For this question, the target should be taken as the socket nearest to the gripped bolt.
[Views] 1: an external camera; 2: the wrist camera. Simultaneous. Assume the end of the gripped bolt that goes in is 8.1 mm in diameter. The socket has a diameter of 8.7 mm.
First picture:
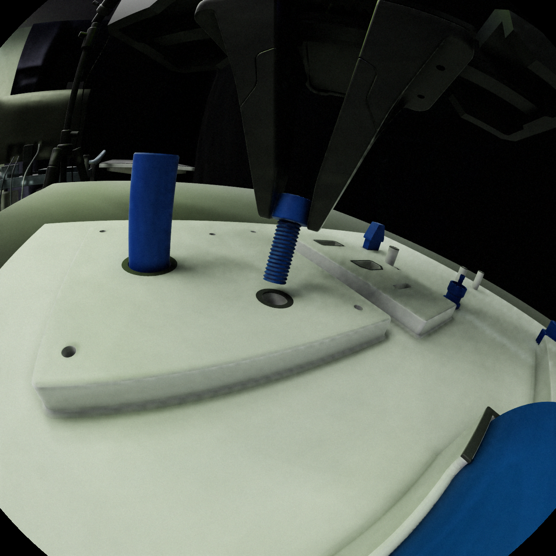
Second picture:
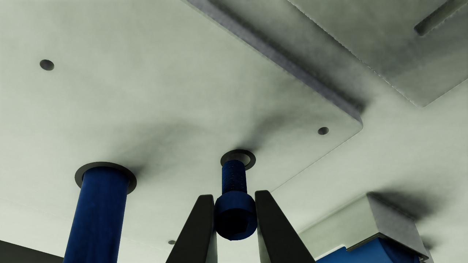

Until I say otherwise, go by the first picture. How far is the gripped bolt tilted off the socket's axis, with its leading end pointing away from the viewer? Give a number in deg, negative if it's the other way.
-16
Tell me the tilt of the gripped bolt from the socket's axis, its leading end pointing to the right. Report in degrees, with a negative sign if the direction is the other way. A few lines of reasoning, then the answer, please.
Leading end at (274, 281)
20 mm back along its center line: (289, 222)
If it were straight, that would be at (287, 223)
The difference has a component of 2.4 px to the right
At about 3.16 px/mm, that's 2.4 / 3.16 = 0.8 mm
Its back end leans asin(0.8 / 20) = 2° that way, so its leading end points to the left
So: -2
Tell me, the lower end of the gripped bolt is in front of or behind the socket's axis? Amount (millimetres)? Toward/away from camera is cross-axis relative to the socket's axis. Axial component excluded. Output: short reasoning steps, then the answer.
The first picture: leading end at (274, 281), socket at (274, 297)
The second picture: leading end at (233, 168), socket at (238, 161)
Let g be the gap along the axis, d the offset away from the first picture's camera, and s the offset to the right in the first picture
s ≈ -1.4 mm
In the first picture it looks 5.4 mm out along the axis: 0.88 g + 0.48 d = 5.4
In the second picture it looks 2.3 mm out along the axis: 0.77 g - 0.63 d - 0.11 s = 2.3
Solving: g = 4.8 mm, d = 2.5 mm
So: 2.5 mm behind
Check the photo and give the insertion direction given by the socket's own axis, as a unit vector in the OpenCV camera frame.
[-0.20, 0.89, 0.40]
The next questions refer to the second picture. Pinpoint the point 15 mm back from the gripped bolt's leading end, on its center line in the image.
(234, 195)
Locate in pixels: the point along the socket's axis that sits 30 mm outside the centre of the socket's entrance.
(244, 235)
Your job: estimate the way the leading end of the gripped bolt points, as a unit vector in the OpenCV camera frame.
[-0.03, -0.50, 0.87]
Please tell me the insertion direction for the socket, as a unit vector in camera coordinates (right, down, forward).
[-0.06, -0.72, 0.69]
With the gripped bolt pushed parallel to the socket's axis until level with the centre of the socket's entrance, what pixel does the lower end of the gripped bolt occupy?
(232, 157)
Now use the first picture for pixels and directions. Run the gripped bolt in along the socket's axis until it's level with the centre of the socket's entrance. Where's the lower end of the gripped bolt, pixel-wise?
(271, 293)
